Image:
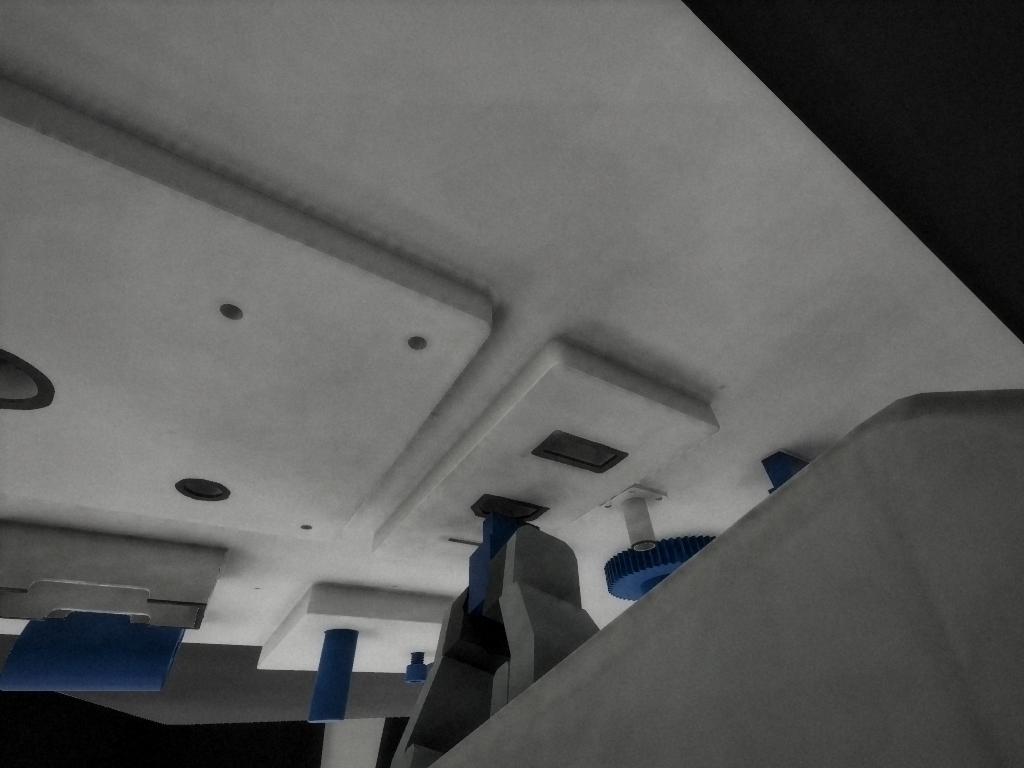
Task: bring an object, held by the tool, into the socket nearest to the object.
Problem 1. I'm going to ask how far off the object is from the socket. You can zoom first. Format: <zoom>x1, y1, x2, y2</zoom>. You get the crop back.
<zoom>450, 490, 570, 610</zoom>
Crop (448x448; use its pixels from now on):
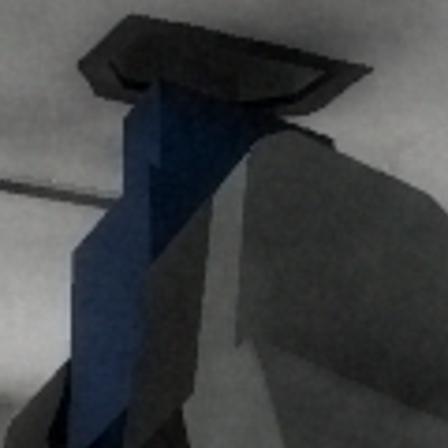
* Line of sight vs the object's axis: 51.9°
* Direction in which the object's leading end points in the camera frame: [-0.06, -0.55, 0.83]

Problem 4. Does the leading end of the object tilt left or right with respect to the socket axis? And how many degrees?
Left, 0.7°

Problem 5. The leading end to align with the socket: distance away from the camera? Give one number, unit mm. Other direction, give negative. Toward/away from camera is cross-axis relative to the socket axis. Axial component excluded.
-3
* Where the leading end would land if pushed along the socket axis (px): (221, 90)
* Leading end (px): (223, 135)
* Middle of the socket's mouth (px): (212, 77)

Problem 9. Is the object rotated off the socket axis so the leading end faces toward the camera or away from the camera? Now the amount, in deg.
Away, 15.5°
